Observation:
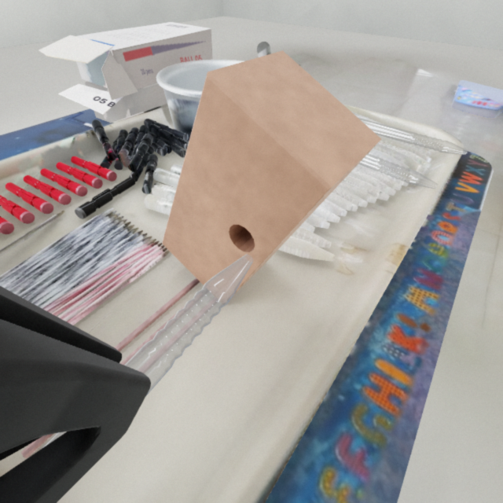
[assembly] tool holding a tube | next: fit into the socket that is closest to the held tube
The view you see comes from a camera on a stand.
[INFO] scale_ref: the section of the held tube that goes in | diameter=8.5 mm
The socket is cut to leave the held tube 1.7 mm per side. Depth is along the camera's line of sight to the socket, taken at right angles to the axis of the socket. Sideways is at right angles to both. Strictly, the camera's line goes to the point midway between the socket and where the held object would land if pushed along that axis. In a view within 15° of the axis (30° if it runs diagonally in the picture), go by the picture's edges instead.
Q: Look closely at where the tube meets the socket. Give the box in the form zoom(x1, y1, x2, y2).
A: zoom(190, 200, 320, 330)
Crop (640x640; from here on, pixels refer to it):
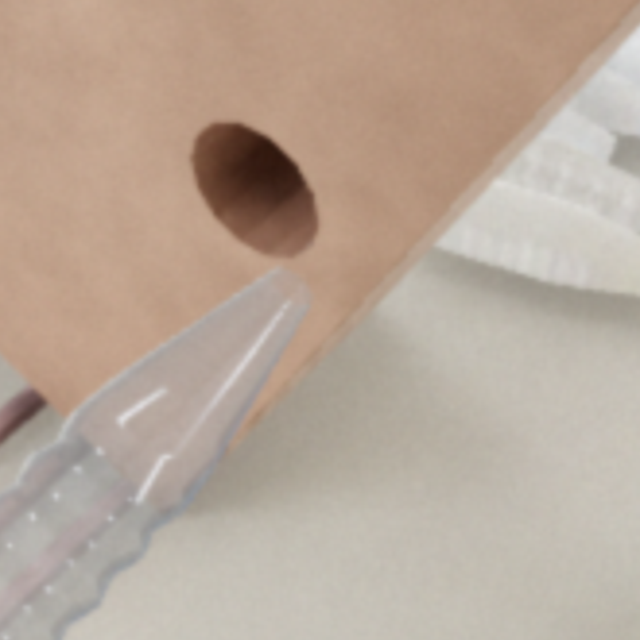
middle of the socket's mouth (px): [253, 191]
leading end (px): [291, 287]
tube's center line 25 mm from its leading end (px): [52, 542]
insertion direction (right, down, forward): [0.59, -0.55, 0.59]
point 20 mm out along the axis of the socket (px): [65, 350]
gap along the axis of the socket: 4.8 mm
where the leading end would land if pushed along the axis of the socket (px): [331, 250]
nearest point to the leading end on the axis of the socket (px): [212, 226]

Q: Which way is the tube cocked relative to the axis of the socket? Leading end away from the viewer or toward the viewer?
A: toward

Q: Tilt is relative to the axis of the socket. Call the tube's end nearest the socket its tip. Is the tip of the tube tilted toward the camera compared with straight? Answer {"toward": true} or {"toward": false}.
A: {"toward": true}

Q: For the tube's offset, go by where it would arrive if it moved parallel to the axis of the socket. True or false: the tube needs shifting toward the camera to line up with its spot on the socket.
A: False

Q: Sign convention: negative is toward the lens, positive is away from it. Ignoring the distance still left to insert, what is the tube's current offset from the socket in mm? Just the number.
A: -2.3

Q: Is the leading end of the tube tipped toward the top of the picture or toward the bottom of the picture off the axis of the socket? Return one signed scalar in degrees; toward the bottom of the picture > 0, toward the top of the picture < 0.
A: -4

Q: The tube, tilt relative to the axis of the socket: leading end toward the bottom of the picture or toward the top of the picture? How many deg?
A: up, 4°
